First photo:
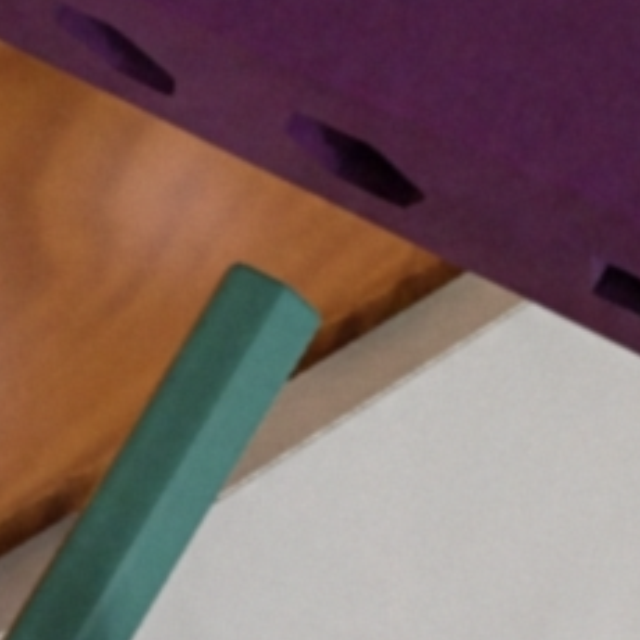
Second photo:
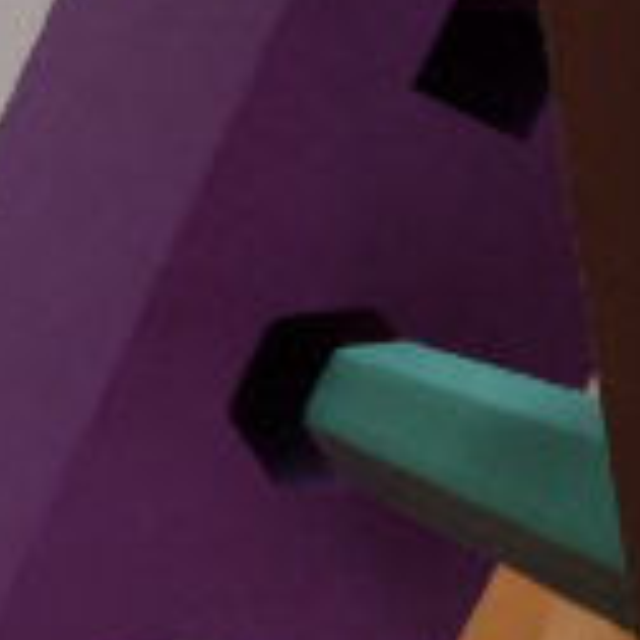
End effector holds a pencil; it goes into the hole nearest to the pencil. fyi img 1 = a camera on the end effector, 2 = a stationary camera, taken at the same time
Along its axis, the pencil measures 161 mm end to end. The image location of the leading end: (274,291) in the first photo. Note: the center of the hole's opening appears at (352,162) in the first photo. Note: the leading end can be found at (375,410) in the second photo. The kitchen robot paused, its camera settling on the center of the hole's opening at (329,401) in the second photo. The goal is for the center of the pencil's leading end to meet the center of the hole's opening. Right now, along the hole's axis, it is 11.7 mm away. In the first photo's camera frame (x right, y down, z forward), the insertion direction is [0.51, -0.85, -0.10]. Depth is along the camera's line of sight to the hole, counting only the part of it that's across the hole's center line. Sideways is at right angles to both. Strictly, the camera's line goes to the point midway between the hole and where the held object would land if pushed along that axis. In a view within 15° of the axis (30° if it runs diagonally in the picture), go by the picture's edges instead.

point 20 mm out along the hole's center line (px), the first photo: (219,387)
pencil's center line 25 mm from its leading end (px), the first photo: (103,578)
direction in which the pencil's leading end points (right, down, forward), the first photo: [0.51, -0.86, 0.03]
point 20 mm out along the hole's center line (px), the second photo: (471,480)
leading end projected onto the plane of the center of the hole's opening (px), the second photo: (299,370)
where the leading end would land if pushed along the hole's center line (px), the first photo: (356,153)

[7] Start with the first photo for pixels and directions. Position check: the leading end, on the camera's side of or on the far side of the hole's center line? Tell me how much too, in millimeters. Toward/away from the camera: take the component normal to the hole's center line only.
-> camera's side, 3 mm

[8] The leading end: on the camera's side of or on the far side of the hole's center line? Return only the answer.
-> camera's side

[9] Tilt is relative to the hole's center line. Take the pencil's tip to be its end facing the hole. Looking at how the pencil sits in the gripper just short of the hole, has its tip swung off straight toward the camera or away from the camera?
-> Its tip has swung 8° away from the camera.

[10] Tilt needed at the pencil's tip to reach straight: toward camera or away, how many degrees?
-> Toward, 8°
